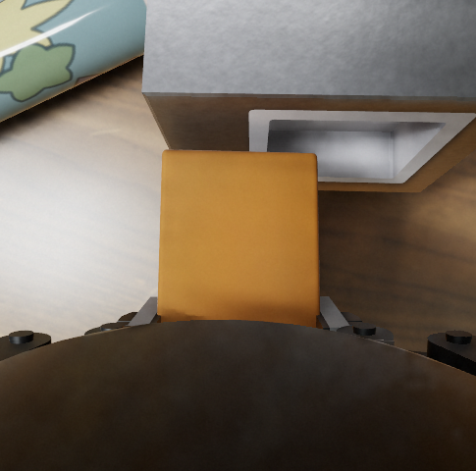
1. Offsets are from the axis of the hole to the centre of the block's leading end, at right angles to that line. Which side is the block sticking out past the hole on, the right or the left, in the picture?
left
